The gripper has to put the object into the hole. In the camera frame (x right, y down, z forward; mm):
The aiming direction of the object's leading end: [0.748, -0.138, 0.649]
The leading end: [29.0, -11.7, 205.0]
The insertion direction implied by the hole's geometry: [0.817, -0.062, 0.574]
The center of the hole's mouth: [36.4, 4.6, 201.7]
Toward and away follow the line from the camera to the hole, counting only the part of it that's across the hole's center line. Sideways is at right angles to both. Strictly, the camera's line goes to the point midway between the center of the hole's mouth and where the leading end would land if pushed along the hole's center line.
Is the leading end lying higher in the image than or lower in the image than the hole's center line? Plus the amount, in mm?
higher, 16.8 mm

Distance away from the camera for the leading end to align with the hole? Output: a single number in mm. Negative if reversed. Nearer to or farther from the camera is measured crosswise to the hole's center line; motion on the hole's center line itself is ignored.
-6.3

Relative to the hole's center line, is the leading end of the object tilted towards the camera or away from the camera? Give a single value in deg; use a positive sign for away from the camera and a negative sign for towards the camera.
+6

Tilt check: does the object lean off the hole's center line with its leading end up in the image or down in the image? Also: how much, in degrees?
up, 5°
